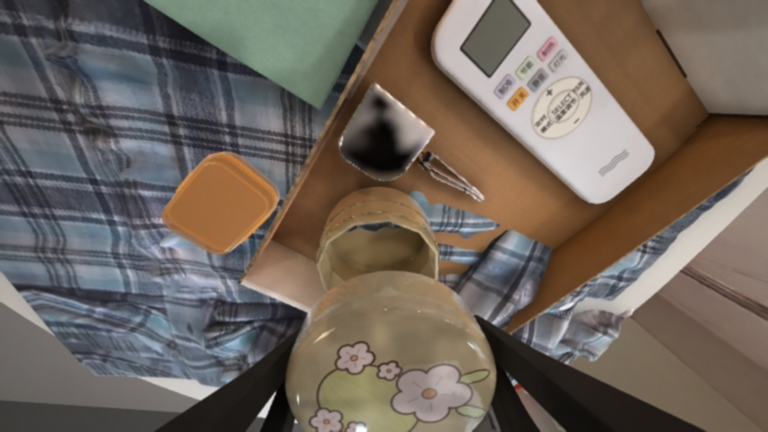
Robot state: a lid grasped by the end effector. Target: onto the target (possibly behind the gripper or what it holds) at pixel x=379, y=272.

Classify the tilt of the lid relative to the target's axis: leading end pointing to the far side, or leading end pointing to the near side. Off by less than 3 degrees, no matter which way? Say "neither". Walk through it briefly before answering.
If it were straight, the lid would be seen about 59° from end-on
It's seen about 47° from end-on
Its back end leans 59 - 47 = 12° to the near side, so its leading end points to the far side
Answer: Far side

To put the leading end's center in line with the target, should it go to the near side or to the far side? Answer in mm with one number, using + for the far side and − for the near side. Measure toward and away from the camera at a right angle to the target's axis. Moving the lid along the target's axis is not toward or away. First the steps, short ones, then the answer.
Leading end at (389,350), target at (379,272)
Gap along the axis ≈ 41.0 mm
Pushed straight on, it lands at (384,279)
Its miss has a component of 7.3 px to the far side
Scale that way ≈ 1.32 px/mm
Offset = 7.3 / 1.32 = 5.5 mm
Answer: -5.5

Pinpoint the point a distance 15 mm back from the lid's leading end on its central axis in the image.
(391,386)

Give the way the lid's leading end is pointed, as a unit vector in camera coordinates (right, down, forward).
[-0.03, -0.29, 0.96]

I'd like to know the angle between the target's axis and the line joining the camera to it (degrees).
43

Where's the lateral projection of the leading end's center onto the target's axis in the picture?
(381,342)
